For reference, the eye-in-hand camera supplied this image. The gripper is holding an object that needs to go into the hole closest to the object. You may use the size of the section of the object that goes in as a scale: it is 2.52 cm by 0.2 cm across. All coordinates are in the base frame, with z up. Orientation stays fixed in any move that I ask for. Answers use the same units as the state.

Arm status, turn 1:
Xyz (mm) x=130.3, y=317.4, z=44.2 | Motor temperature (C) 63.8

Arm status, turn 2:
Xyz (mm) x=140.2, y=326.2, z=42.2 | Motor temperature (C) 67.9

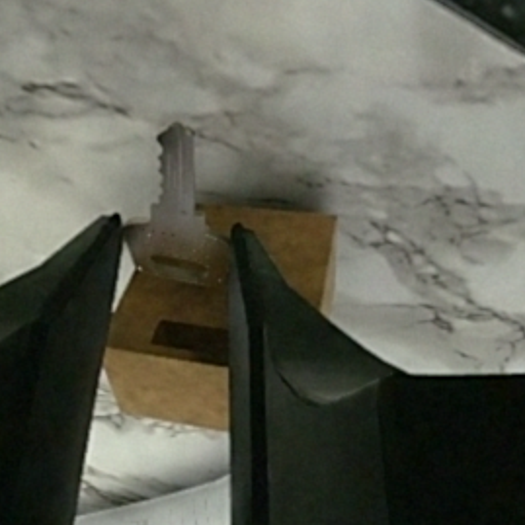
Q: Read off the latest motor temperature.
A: 67.9 C
